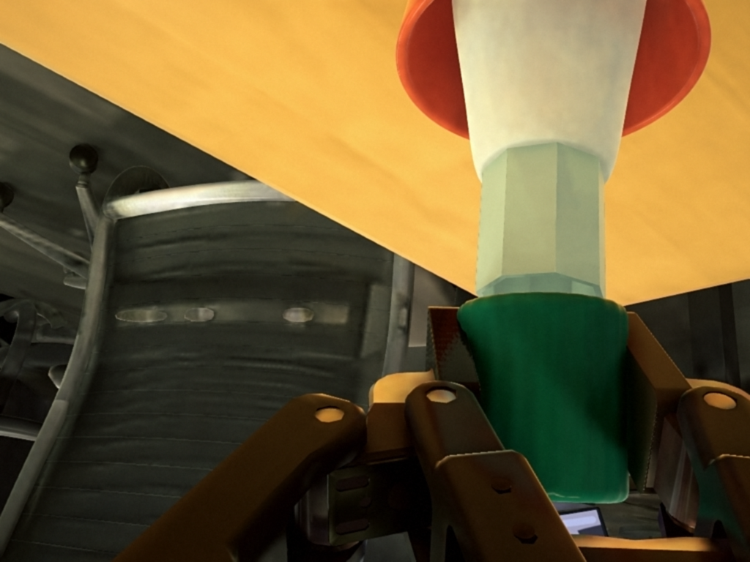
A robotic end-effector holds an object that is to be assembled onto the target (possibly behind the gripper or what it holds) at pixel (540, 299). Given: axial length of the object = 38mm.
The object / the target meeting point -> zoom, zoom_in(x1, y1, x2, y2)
zoom_in(300, 70, 750, 520)
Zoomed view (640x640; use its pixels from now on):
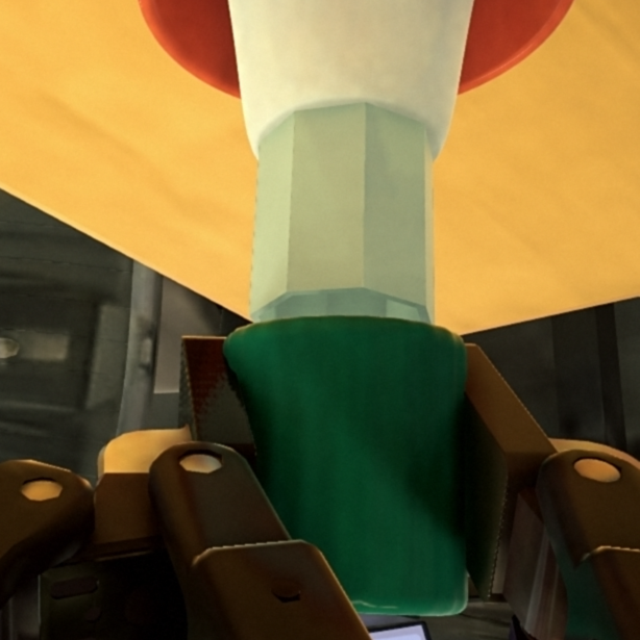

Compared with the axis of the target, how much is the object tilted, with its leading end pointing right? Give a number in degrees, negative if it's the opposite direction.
-1

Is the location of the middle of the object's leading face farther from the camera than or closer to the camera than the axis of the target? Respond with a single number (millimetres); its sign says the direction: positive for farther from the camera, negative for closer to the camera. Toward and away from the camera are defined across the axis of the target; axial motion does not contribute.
-10.6

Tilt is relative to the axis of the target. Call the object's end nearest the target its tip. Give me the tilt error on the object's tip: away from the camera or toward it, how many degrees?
Toward the camera, 11°

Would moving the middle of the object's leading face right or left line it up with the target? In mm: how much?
0.1 mm left

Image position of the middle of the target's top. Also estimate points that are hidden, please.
(341, 325)

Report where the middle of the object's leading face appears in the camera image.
(341, 337)

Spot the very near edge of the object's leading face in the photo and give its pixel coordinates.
(342, 311)

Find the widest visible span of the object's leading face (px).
241

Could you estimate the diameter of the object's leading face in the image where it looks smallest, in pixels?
46

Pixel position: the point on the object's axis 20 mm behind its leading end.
(341, 474)

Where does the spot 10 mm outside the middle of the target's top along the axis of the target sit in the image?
(340, 385)

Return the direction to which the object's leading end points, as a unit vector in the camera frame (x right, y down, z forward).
[0.05, -0.97, 0.22]

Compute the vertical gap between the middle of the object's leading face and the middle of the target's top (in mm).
6.4
